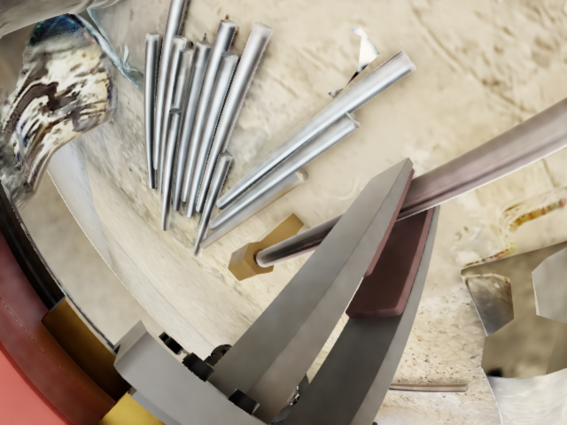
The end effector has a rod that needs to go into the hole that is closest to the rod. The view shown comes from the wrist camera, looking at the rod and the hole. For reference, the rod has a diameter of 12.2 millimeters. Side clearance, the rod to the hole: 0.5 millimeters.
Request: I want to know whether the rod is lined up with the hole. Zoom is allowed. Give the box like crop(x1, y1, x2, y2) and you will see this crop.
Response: crop(220, 220, 320, 320)
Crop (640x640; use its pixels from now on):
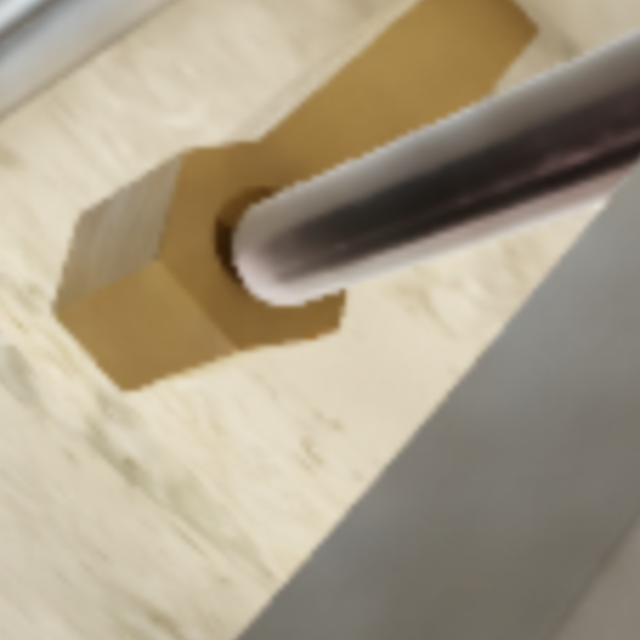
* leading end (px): (278, 252)
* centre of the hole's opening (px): (264, 240)
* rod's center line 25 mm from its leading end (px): (387, 211)
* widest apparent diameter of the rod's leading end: 107 px
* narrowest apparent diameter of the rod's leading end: 94 px
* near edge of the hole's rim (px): (218, 260)
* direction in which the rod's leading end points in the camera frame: [-0.51, 0.32, 0.80]
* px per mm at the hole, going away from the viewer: 7.2
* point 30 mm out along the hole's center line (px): (395, 178)
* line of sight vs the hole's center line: 30 degrees
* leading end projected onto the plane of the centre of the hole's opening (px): (248, 266)
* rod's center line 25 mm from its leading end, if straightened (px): (391, 201)
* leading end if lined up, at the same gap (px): (294, 226)

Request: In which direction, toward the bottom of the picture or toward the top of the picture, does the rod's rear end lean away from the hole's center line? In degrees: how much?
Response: down, 2 degrees

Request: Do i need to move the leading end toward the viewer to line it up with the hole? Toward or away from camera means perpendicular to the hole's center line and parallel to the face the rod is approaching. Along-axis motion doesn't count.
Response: no

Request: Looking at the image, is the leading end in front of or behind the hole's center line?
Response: in front
